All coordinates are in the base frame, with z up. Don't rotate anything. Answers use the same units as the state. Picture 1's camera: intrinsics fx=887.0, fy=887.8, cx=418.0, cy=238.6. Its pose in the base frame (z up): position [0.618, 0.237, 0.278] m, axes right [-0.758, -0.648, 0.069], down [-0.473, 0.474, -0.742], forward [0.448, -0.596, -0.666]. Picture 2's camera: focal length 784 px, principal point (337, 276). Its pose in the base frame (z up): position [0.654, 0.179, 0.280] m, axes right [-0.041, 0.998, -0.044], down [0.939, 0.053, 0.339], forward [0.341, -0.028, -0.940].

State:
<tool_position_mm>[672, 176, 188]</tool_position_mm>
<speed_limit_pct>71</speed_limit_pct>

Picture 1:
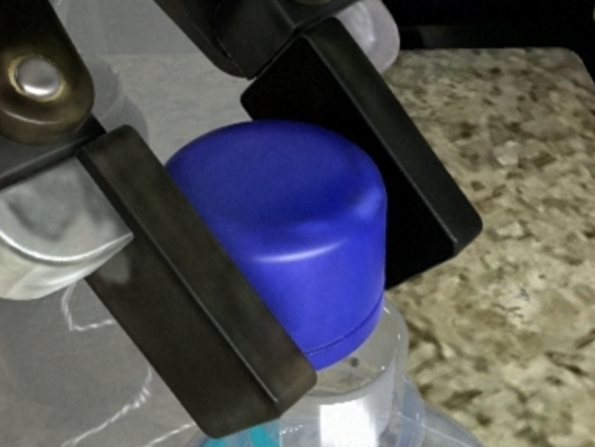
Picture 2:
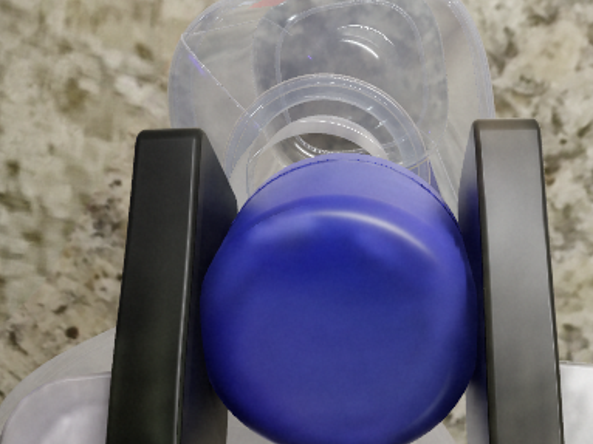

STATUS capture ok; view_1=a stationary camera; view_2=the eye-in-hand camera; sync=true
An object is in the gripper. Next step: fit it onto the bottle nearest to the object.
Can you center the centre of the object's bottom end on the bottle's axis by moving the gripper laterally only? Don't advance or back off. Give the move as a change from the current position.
[-6, -4, 0]
